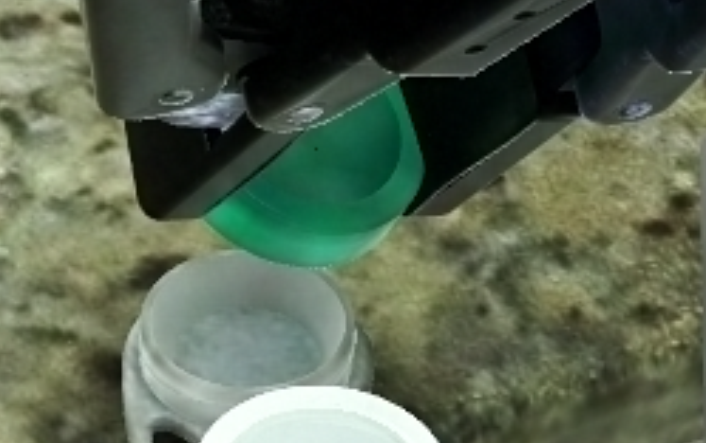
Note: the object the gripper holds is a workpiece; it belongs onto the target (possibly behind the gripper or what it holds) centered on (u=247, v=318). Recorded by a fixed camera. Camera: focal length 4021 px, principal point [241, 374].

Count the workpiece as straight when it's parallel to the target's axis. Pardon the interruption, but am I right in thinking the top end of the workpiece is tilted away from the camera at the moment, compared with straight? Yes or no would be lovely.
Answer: No
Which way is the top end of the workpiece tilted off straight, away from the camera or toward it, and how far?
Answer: Toward the camera, 15 degrees
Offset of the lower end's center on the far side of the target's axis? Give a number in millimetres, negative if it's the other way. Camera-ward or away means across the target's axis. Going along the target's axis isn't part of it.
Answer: 2.5
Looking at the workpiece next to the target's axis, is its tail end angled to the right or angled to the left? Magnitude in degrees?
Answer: Right, 21°
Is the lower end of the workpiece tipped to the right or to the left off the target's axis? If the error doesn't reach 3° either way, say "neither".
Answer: Left
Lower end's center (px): [282, 159]
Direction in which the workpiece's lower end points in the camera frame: [-0.37, 0.48, 0.80]
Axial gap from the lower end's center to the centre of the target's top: 24.0 mm
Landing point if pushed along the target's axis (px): [278, 306]
